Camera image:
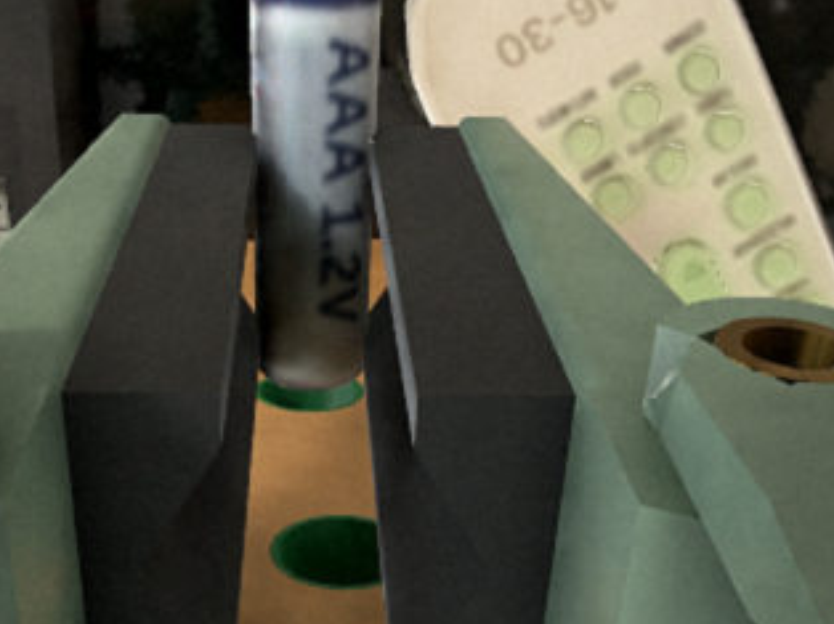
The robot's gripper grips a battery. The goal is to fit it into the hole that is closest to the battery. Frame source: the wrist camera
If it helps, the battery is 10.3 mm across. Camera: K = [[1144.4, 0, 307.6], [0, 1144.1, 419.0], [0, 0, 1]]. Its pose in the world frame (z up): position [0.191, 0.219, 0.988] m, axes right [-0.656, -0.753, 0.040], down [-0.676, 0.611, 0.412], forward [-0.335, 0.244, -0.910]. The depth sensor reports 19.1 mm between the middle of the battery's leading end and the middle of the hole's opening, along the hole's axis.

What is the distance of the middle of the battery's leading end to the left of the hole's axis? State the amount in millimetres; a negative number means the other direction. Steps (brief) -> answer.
Leading end at [311, 370], hole at [342, 550]
Gap along the axis ≈ 19.1 mm
Pushed straight in, it lands at [309, 547]
Its miss has a component of 33.0 px to the left
Scale that way ≈ 10.0 px/mm
Offset = 33.0 / 10.0 = 3.3 mm
=> 3.3
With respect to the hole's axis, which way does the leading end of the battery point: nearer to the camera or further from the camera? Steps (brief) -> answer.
If it were straight, the battery would be seen about 68° from end-on
It's seen about 63° from end-on
Its tail end leans 68 - 63 = 5° nearer to the camera, so its leading end points further from the camera
=> further
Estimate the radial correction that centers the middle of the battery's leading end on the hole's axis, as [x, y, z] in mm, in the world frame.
[-2.2, -2.4, 0.6]
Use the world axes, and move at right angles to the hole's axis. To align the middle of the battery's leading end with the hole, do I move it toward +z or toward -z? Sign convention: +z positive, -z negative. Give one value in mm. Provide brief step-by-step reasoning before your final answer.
Move to the right ≈ 3.3 mm, along [-0.66, -0.75, 0.06]
Move further from the camera ≈ -0.4 mm, along [-0.04, -0.05, -1.00]
z: 3.3 × 0.06 + -0.4 × -1.0 = 0.6 mm
=> 0.6
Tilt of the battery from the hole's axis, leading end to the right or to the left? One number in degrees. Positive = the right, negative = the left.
0
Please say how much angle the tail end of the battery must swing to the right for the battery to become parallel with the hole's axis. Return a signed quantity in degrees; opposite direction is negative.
0
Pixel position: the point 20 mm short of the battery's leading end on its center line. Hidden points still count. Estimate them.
[314, 159]
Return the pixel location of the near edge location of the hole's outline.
[342, 586]
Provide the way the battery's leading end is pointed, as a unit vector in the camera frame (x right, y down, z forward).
[-0.01, 0.87, 0.49]
